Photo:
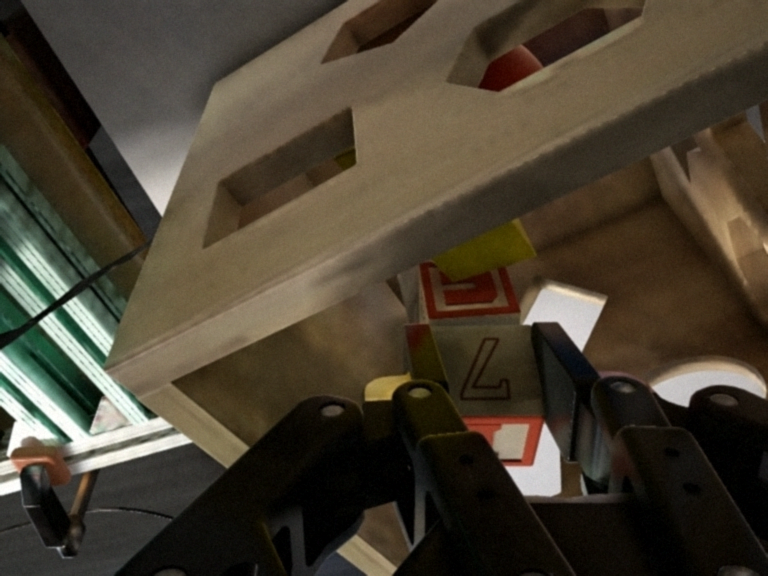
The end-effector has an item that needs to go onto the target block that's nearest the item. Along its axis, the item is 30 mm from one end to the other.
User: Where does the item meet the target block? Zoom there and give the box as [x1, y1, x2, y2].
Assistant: [370, 210, 680, 520]
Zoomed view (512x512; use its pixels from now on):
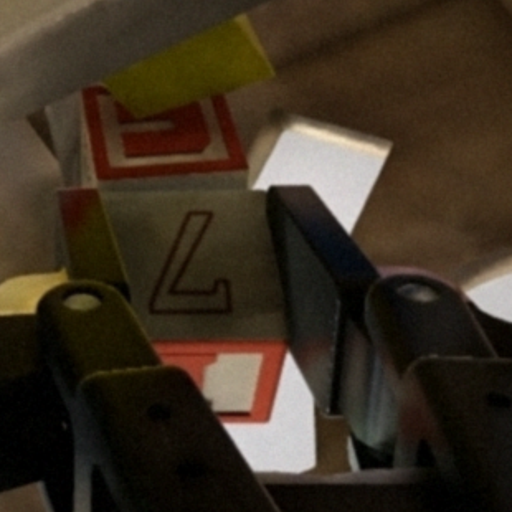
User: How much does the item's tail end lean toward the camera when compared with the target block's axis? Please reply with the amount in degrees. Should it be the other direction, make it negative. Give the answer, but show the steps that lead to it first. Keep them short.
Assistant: If it were straight, the item would be seen about 47° from end-on
It's seen about 56° from end-on
Its tail end leans 56 - 47 = 9° away from the camera, so its leading end points toward the camera
Answer: -9
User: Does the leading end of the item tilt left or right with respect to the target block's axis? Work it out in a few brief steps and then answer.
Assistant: Leading end at (177, 236)
20 mm back along its center line: (184, 332)
If it were straight, that would be at (198, 320)
The difference has a component of 16.1 px left
At about 5.87 px/mm, that's 16.1 / 5.87 = 2.7 mm
Its tail end leans asin(2.7 / 20) = 8° that way, so its leading end points right
Answer: Right
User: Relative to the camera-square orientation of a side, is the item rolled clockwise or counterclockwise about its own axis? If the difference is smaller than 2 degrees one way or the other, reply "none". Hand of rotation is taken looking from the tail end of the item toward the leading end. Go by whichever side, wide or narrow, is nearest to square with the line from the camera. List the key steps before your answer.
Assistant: Across its leading end, its midline runs from (96, 237) to (260, 235)
Square to the camera, that would run from (96, 240) to (260, 231)
So it's rolled about 5° clockwise
Answer: Clockwise
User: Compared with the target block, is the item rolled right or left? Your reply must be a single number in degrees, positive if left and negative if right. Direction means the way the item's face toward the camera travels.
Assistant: 2
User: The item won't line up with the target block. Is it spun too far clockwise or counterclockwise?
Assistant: It's spun 2° too far counterclockwise.
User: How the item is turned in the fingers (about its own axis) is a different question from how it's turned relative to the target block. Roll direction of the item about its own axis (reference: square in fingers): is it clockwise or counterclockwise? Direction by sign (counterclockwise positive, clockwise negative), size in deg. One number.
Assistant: 5
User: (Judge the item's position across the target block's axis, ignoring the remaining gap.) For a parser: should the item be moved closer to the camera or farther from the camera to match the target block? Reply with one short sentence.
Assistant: It should be moved farther from the camera.
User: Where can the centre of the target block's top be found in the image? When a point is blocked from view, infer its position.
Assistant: (170, 229)
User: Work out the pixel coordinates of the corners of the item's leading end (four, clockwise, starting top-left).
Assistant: (94, 188), (269, 186), (252, 279), (98, 280)
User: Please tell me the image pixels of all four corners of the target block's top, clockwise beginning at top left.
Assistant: (95, 179), (252, 167), (238, 275), (95, 286)
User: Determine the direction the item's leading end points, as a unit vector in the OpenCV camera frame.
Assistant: [0.04, -0.76, 0.65]
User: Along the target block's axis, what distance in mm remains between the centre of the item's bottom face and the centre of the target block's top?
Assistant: 11.4 mm
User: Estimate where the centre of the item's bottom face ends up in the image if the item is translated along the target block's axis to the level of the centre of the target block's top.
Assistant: (167, 194)
